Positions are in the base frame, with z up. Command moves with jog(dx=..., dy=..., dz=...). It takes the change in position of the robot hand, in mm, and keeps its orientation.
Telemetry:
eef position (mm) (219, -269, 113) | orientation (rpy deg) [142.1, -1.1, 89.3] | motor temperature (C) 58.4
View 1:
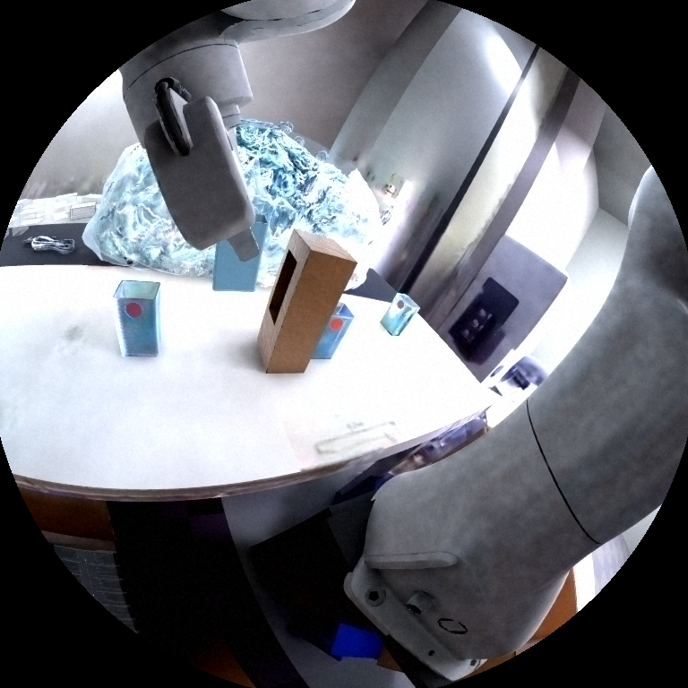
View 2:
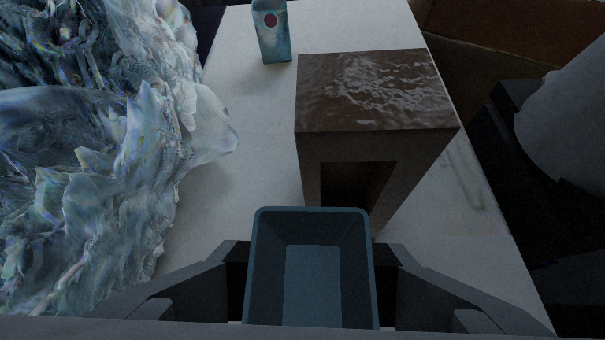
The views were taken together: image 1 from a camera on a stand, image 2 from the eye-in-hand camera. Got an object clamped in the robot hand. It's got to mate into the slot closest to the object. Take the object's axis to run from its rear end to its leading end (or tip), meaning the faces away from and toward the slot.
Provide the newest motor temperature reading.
58.4 C
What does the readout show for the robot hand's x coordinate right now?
219
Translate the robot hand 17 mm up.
jog(dx=0, dy=0, dz=17)
